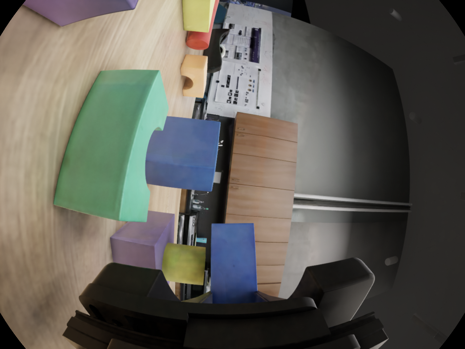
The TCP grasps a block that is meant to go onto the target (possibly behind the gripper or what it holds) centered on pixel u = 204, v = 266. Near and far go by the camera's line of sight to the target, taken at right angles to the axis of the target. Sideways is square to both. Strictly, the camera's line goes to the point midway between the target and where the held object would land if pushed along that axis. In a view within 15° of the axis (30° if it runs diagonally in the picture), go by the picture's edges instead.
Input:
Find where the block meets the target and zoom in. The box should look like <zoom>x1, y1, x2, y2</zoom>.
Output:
<zoom>180, 180, 320, 320</zoom>
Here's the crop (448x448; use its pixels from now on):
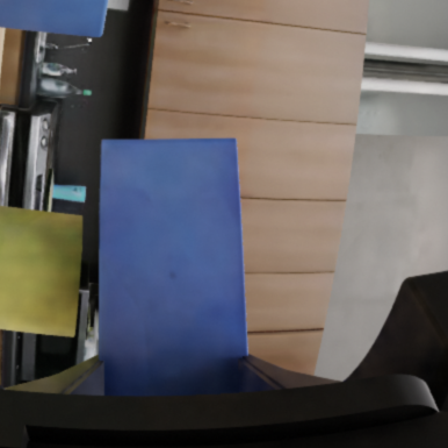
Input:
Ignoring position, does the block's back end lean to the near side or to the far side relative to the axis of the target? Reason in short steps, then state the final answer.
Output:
Leading end at (111, 285)
30 mm back along its center line: (208, 284)
If it were straight, that would be at (206, 289)
The difference has a component of 3.4 px to the near side
At about 0.72 px/mm, that's 3.4 / 0.72 = 4.7 mm
Its back end leans asin(4.7 / 30) = 9° that way, so its leading end points to the far side
Answer: near side
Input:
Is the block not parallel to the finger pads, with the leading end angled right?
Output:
no
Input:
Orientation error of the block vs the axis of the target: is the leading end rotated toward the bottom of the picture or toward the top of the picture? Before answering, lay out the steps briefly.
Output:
Leading end at (111, 285)
30 mm back along its center line: (208, 284)
If it were straight, that would be at (206, 289)
The difference has a component of 5.6 px toward the top of the picture
At about 3.09 px/mm, that's 5.6 / 3.09 = 1.8 mm
Its back end leans asin(1.8 / 30) = 3° that way, so its leading end points toward the bottom of the picture
Answer: down
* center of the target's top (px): (78, 276)
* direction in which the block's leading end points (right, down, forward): [-1.00, 0.01, -0.01]
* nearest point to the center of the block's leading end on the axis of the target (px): (112, 278)
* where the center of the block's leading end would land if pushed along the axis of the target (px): (78, 282)
